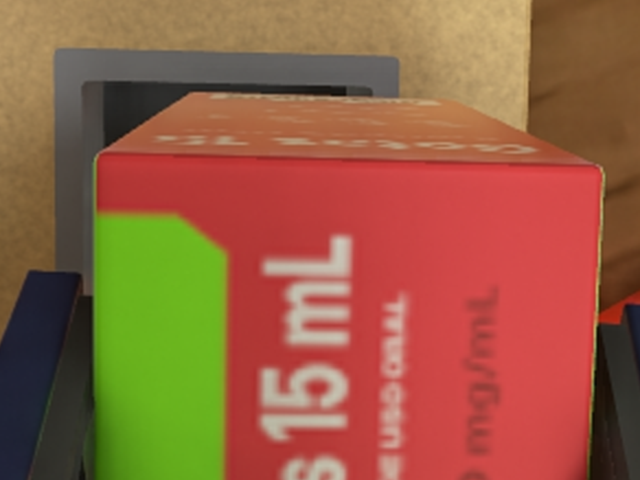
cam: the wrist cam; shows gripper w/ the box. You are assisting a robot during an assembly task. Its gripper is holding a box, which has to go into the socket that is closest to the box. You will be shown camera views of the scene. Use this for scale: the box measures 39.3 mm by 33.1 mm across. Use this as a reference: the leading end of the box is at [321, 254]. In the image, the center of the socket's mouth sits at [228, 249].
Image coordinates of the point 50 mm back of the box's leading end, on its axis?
[331, 337]
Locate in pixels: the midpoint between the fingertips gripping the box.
[345, 432]
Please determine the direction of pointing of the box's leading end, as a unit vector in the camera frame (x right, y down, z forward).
[-0.10, -0.15, 0.98]
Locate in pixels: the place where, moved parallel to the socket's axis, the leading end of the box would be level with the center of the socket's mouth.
[313, 239]
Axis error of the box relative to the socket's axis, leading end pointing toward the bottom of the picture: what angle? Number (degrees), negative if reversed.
-0.2
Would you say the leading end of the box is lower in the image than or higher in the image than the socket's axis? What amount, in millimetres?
higher, 1.1 mm
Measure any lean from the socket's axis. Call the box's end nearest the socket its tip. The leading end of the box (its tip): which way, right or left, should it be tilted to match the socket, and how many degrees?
Left, 3.1°
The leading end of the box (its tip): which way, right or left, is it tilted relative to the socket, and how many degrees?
Right, 3.1°
